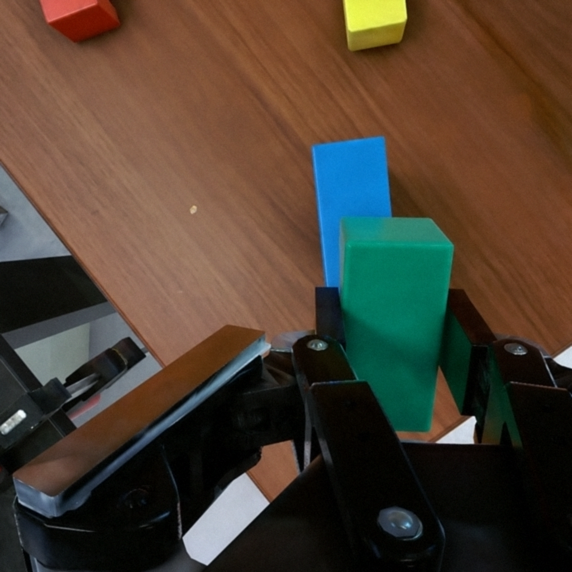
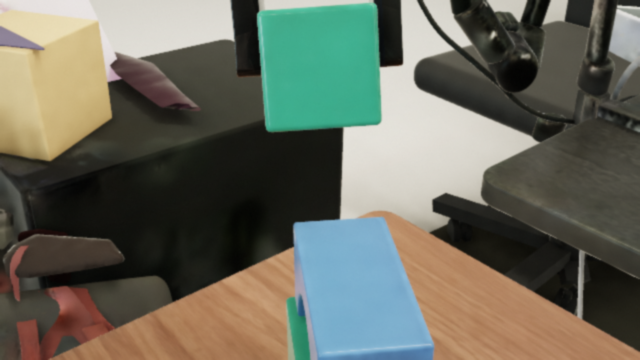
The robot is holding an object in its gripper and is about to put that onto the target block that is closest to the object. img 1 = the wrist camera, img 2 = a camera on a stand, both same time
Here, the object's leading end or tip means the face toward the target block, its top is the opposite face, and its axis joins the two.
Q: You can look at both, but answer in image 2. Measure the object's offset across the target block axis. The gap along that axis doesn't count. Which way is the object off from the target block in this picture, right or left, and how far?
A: Left, 9.5 mm
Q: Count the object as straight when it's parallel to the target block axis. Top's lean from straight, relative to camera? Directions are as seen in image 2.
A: 15° away from the camera.
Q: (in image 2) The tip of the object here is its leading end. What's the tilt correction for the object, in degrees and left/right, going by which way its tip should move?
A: 5° left
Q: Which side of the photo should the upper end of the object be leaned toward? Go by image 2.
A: The right.
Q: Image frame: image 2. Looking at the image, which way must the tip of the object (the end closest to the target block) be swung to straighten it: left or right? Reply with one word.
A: left
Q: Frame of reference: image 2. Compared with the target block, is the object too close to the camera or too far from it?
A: Too far
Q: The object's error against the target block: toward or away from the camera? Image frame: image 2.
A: Away
